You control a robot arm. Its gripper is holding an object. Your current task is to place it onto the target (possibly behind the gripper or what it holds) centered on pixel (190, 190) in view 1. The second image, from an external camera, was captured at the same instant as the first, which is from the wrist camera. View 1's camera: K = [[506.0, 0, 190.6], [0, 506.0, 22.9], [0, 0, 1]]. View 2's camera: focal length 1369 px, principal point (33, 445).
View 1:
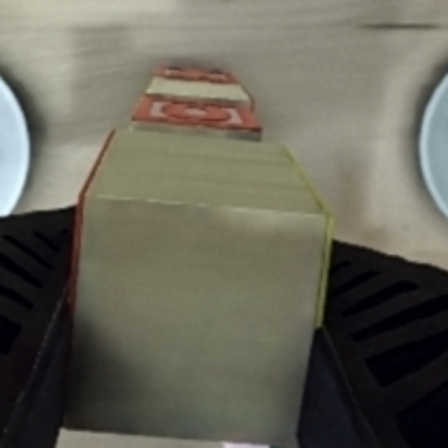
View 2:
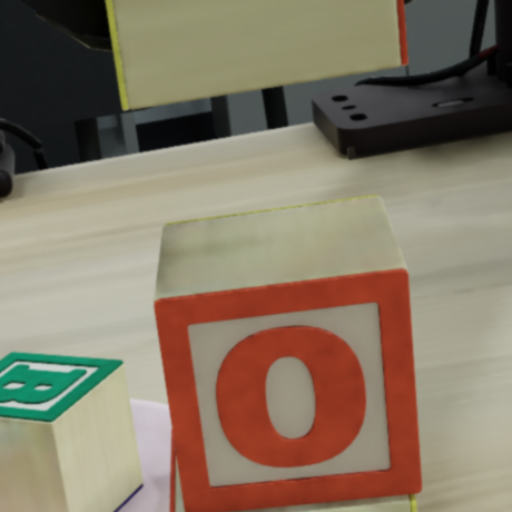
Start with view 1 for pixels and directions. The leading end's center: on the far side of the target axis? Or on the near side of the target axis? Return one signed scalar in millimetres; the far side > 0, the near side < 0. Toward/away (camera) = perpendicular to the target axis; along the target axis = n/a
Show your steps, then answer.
View 1: leading end at (190, 216), target at (190, 190)
View 2: leading end at (260, 68), target at (273, 243)
Let g be the gap along the axis, d the offset away from view 1's camera, and s the offset to the right in view 1
s ≈ -0.2 mm
In view 1 it looks 4.3 mm out along the axis: 0.33 g + 0.94 d = 4.3
In view 2 it looks 20.1 mm out along the axis: 0.95 g + 0.31 d - 0.04 s = 20.1
Solving: g = 22.2 mm, d = -3.2 mm
Answer: -3.2
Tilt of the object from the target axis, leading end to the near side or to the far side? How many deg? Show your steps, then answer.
Leading end at (190, 216)
20 mm back along its center line: (193, 282)
If it were straight, that would be at (192, 275)
The difference has a component of 6.8 px to the far side
At about 7.32 px/mm, that's 6.8 / 7.32 = 0.9 mm
Its tail end leans asin(0.9 / 20) = 3° that way, so its leading end points to the near side
Answer: near side, 3 degrees
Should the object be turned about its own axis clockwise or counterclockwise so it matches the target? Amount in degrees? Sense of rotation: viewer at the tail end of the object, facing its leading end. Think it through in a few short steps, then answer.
Across its leading end, its midline runs from (104, 209) to (275, 224)
Matched to the target, that would run from (104, 209) to (275, 224)
So it's rolled about 0°
Answer: 0 degrees
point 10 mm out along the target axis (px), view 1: (191, 208)
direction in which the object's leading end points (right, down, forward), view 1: [-0.02, -0.06, 1.00]
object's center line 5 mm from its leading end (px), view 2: (255, 23)
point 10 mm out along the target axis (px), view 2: (265, 165)
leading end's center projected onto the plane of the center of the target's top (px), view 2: (280, 251)
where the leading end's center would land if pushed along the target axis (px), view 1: (189, 176)
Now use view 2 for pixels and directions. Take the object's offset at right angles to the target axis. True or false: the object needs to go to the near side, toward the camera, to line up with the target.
False
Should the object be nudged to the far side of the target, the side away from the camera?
Yes
